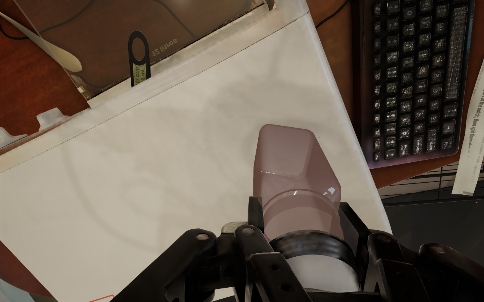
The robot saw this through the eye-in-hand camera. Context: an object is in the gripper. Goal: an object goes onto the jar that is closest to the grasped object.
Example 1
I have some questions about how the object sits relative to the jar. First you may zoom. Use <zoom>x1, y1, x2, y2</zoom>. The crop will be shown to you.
<zoom>220, 132, 390, 302</zoom>
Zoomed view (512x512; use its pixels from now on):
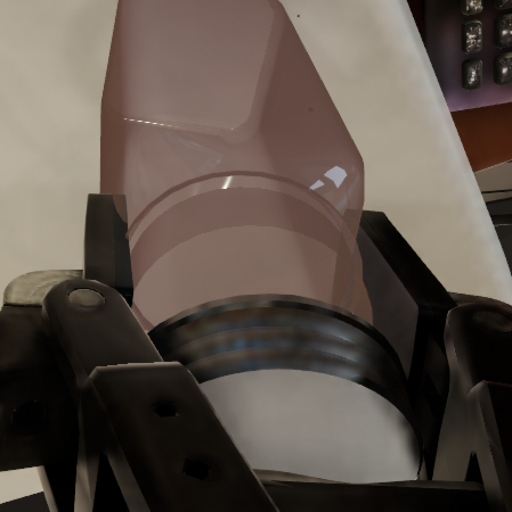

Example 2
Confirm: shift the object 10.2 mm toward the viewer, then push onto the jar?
No. Tilt the object's back end 8 degrees toward the viewer, pivoting on its leading end. Then make that move, and slide it straight on.

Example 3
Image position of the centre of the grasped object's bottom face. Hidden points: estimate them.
(256, 397)

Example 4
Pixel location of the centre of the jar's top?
(248, 329)

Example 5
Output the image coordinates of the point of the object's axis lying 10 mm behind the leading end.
(265, 455)

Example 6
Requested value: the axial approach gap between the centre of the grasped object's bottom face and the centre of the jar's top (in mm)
3.2 mm

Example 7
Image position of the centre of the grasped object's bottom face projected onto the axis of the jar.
(250, 344)

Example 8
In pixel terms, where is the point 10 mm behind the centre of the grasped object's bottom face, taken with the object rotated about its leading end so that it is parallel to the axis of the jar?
(264, 448)
